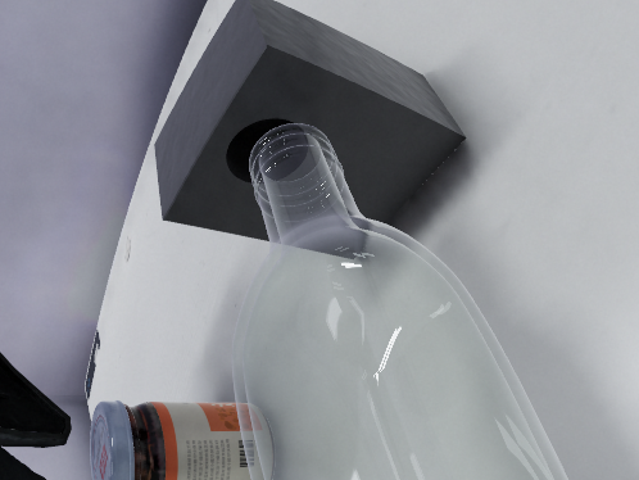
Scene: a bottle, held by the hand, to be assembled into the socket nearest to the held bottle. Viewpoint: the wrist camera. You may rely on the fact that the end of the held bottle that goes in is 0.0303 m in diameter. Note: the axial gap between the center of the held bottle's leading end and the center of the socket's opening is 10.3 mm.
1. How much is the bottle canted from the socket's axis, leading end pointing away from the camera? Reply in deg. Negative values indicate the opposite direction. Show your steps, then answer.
Leading end at (289, 156)
50 mm back along its center line: (324, 254)
If it were straight, that would be at (328, 262)
The difference has a component of 7.9 px nearer to the camera
At about 2.02 px/mm, that's 7.9 / 2.02 = 3.9 mm
Its back end leans asin(3.9 / 50) = 4° that way, so its leading end points further from the camera
Final answer: 4
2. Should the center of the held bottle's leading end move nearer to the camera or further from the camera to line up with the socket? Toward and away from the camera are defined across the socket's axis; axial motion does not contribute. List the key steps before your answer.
Leading end at (289, 156), socket at (267, 152)
Gap along the axis ≈ 10.3 mm
Pushed straight in, it lands at (283, 138)
Its miss has a component of 7.8 px nearer to the camera
Scale that way ≈ 2.02 px/mm
Offset = 7.8 / 2.02 = 3.9 mm
Final answer: Further
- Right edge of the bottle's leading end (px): (329, 143)
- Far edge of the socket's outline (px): (277, 180)
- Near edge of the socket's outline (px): (256, 121)
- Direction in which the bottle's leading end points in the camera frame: [-0.33, -0.80, 0.51]
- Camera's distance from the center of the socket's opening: 21.3 cm
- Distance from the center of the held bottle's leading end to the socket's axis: 8.0 mm
